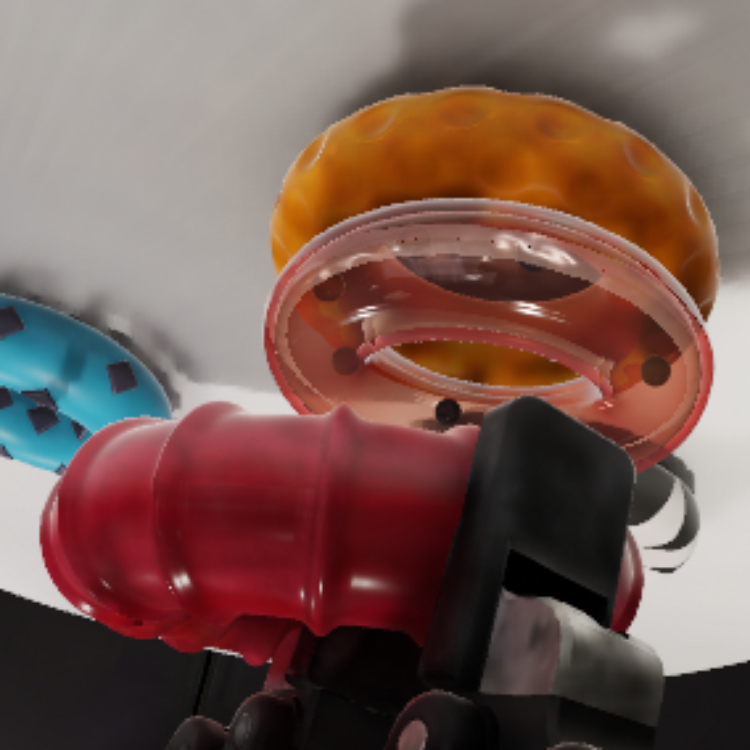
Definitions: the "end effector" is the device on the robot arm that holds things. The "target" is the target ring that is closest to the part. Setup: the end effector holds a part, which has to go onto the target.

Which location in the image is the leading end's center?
[349, 482]
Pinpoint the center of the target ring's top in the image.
[476, 422]
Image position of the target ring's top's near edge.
[508, 319]
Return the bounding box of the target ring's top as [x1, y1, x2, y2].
[282, 313, 676, 497]
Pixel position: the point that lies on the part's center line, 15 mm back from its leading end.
[339, 568]
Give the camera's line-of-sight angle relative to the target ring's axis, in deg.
65
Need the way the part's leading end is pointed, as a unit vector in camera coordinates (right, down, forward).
[0.11, -0.87, 0.48]
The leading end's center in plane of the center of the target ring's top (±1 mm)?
No
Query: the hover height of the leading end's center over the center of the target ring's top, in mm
16.6
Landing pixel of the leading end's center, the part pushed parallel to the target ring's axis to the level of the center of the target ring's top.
[369, 395]
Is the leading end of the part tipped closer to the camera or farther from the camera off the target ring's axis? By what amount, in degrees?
4° closer
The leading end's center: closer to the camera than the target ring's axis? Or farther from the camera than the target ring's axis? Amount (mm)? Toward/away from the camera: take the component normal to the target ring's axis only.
2.7 mm closer
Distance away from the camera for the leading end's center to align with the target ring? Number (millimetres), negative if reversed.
2.7
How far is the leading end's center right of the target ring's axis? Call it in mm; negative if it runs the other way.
-19.4
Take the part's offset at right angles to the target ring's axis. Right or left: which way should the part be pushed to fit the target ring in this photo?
It should be pushed to the right.
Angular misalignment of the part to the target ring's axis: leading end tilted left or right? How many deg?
6° left
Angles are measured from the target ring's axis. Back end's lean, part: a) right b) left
a
